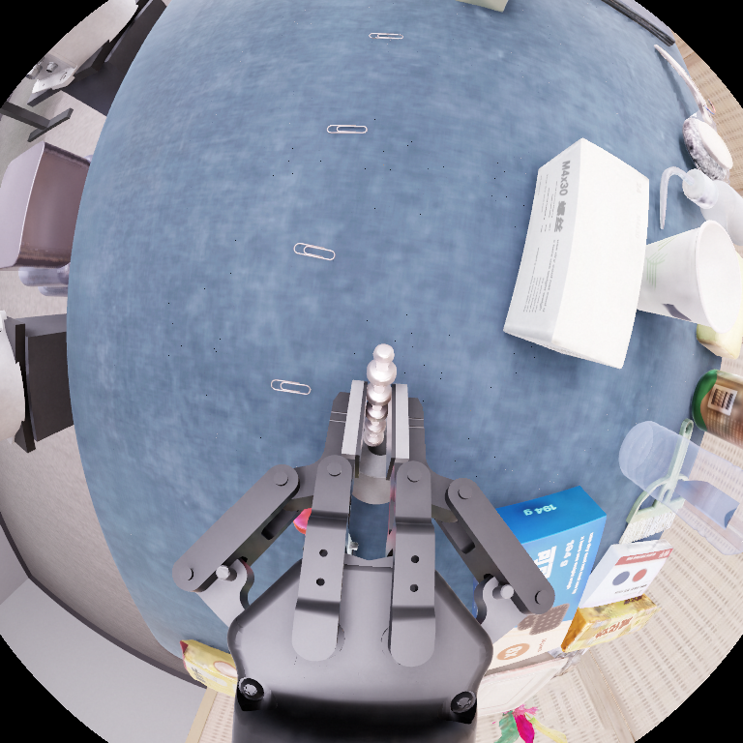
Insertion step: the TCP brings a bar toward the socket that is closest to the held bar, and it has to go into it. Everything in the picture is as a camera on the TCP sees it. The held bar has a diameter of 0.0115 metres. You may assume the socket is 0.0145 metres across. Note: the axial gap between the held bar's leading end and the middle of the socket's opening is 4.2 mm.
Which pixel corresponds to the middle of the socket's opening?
(379,444)
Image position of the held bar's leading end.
(373,437)
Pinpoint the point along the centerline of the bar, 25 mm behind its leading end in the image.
(375,418)
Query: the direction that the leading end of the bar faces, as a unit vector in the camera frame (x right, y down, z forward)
[-0.04, 0.57, 0.82]
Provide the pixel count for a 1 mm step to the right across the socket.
1.7
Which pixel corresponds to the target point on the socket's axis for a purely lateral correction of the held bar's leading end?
(380,440)
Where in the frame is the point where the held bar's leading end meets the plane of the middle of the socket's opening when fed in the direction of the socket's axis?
(372,441)
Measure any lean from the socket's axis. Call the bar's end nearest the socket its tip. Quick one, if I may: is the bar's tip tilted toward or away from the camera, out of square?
Away
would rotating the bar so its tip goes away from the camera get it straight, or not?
no
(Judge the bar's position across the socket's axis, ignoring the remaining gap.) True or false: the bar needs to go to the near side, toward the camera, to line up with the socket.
True
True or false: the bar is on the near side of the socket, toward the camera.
False
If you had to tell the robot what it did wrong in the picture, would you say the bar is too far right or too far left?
I'd say it's too far left.
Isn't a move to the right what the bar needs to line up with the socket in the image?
Yes
